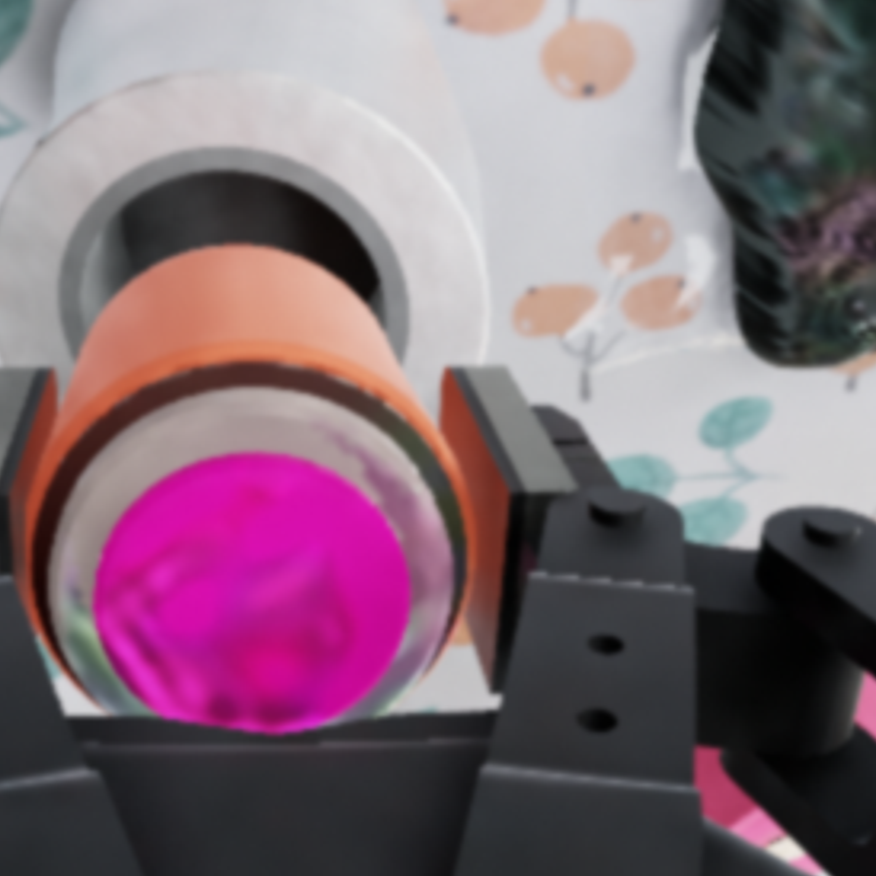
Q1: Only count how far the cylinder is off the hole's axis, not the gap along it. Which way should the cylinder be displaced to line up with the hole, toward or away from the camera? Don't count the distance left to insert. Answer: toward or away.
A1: away
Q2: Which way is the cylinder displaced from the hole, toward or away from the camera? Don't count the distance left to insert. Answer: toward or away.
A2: toward
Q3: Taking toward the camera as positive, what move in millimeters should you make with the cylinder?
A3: -4.2 mm
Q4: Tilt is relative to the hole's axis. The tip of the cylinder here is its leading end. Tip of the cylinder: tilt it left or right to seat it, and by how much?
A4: Right by 5°
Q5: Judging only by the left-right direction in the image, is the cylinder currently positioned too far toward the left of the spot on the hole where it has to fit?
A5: No
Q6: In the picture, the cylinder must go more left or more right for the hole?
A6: More left
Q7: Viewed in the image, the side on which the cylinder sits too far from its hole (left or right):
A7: Right
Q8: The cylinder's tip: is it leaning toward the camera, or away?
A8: away
